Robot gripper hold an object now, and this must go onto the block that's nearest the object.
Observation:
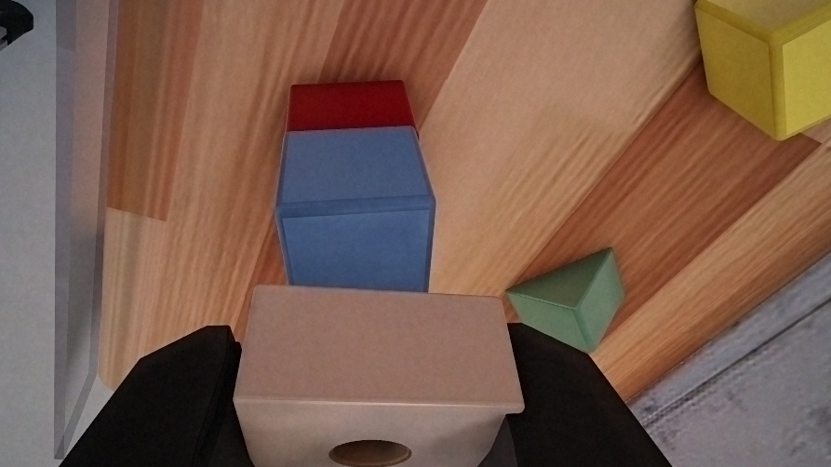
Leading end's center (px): (369, 351)
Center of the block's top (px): (361, 323)
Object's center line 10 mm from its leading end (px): (369, 421)
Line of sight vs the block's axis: 50 degrees
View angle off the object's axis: 60 degrees
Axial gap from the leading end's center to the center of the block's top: 24.1 mm
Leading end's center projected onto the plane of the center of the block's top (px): (359, 240)
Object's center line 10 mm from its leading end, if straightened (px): (374, 415)
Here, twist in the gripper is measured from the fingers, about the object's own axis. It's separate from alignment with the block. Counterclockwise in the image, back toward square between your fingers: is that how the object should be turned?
Yes
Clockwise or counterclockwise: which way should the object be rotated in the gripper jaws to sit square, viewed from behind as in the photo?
Counterclockwise
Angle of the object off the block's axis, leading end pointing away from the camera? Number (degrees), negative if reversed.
-8
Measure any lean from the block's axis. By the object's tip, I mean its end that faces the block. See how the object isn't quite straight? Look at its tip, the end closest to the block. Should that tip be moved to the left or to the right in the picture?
Left
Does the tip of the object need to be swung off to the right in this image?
No.
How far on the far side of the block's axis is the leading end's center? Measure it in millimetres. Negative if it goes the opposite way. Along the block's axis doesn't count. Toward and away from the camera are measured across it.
-22.2
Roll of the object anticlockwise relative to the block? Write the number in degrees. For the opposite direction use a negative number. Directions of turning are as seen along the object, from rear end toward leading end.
-6
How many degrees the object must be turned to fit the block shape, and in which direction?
6° counterclockwise
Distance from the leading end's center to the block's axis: 22.2 mm
